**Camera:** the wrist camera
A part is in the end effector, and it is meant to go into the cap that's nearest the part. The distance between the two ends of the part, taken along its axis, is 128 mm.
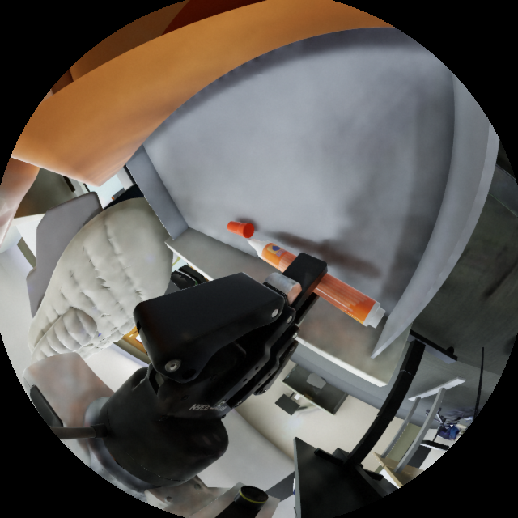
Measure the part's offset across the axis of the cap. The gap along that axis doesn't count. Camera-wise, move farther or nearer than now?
Nearer

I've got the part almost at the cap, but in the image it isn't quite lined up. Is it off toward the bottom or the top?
bottom

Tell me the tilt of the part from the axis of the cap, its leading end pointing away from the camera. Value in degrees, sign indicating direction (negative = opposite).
+1

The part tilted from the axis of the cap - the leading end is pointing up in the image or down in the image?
Up
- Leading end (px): (248, 239)
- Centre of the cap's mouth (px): (248, 230)
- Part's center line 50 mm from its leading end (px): (287, 262)
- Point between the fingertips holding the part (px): (315, 269)
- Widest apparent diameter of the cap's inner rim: 14 px
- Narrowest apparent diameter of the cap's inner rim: 10 px
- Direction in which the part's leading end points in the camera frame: [-0.63, -0.42, 0.65]
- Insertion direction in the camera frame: [-0.70, -0.28, 0.66]
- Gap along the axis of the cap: 0.9 mm
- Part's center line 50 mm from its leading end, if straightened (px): (292, 253)
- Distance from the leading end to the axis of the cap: 8.4 mm
